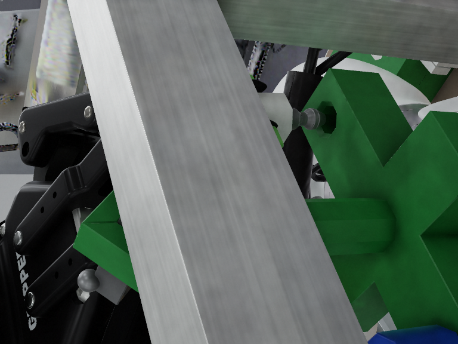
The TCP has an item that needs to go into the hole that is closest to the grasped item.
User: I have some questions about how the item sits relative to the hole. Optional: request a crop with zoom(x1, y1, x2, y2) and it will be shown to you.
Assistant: zoom(240, 70, 340, 170)
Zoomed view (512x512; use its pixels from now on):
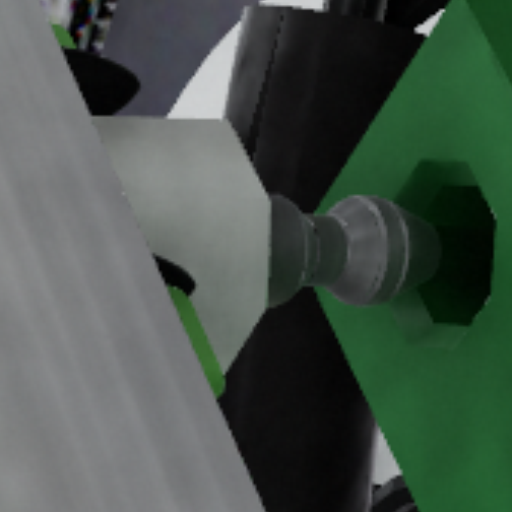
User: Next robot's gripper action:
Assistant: Tilt the item's rear end 2° toward the top of the picture, pivoting on its leading end. Then push it straight in.
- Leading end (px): (426, 251)
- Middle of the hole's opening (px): (437, 254)
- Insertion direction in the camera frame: [0.88, 0.01, 0.47]
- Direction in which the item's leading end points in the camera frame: [0.88, -0.03, 0.48]
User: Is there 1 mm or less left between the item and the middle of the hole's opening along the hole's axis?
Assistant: Yes
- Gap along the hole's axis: 0.8 mm
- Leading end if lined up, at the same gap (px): (426, 253)
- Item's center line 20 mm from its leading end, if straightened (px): (159, 236)
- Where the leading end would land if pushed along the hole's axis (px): (436, 252)
